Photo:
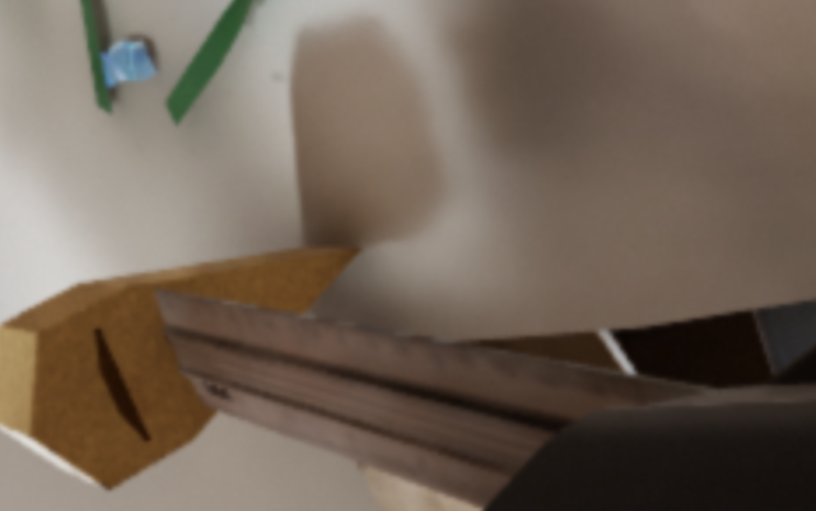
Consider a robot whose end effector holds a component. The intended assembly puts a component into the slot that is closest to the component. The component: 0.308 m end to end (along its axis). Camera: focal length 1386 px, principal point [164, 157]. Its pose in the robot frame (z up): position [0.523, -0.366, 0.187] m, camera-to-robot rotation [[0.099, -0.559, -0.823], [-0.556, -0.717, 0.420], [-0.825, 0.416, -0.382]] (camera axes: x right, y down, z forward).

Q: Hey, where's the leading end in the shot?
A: [176, 349]

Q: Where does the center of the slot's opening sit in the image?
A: [117, 388]

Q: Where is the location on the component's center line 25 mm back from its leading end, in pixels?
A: [216, 361]

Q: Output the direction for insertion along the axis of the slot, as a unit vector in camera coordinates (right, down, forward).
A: [-0.39, 0.06, 0.92]

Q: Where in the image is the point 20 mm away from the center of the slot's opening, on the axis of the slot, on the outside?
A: [146, 395]

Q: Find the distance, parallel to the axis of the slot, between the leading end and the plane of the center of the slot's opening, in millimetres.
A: 31.8 mm

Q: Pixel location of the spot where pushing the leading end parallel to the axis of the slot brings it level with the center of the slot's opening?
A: [128, 341]

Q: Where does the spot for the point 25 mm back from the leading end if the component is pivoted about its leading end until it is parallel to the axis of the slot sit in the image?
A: [221, 357]

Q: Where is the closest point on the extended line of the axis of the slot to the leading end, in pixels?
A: [165, 400]

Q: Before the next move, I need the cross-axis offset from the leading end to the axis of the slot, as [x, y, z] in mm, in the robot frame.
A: [-5.4, -7.9, 8.0]

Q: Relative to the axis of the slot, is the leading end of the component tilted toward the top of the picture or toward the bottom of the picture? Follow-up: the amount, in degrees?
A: 2 deg up

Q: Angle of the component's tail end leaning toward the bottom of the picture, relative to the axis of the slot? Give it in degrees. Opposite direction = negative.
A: 2

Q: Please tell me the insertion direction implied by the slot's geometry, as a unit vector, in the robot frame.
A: [-0.83, 0.56, 0.00]

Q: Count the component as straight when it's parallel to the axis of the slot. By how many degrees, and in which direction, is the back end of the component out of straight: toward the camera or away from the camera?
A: 2°, toward the camera

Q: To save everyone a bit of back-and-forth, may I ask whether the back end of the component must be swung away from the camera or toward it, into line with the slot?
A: Away

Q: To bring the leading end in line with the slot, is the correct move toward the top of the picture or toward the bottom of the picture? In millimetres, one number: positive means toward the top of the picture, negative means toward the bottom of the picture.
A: -12.5

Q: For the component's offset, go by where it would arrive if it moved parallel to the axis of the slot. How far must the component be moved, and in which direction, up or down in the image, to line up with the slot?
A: 12.5 mm down

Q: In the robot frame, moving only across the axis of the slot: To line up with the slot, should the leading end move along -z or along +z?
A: +z

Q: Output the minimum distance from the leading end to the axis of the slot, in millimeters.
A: 12.5
